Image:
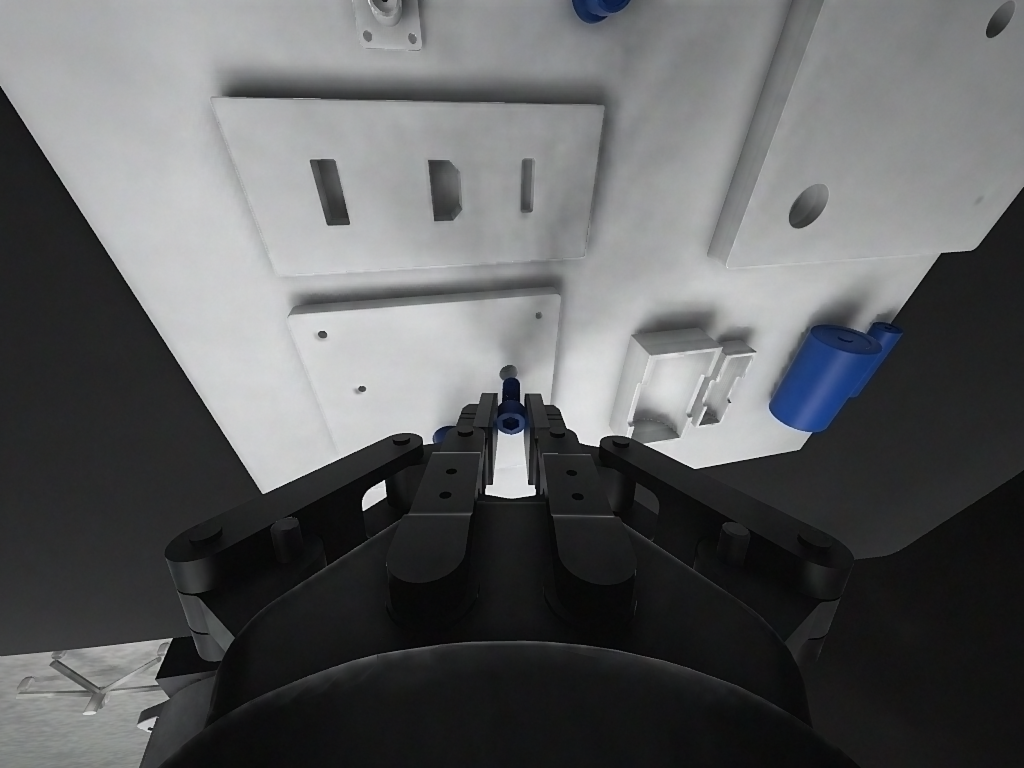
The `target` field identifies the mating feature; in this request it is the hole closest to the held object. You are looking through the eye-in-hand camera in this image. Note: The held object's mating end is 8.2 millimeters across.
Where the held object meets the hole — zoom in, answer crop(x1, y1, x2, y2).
crop(450, 340, 550, 440)
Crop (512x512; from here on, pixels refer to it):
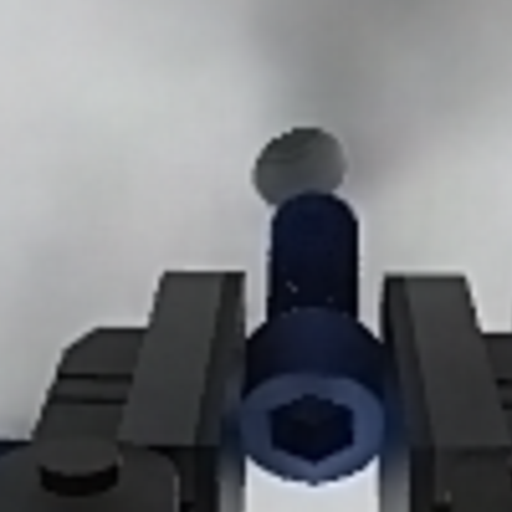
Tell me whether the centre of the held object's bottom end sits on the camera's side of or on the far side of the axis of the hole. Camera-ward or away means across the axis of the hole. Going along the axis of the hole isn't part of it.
Far side
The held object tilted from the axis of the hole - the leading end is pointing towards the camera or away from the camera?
Away
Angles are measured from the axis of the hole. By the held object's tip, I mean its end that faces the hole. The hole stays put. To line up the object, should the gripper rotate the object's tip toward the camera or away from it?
Rotate the tip 5° toward the camera.
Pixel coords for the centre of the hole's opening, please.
(301, 170)
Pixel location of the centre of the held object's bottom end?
(313, 223)
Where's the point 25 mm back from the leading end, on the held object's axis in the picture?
(312, 402)
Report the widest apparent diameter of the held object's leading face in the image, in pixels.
88 px
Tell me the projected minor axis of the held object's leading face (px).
70 px
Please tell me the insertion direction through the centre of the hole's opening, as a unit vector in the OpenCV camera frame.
[-0.22, -0.60, 0.77]
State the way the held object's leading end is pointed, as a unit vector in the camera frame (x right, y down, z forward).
[0.00, -0.60, 0.80]
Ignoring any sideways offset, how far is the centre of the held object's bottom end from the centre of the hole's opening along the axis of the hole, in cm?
0.50 cm
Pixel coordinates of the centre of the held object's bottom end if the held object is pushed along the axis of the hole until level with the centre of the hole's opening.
(302, 192)
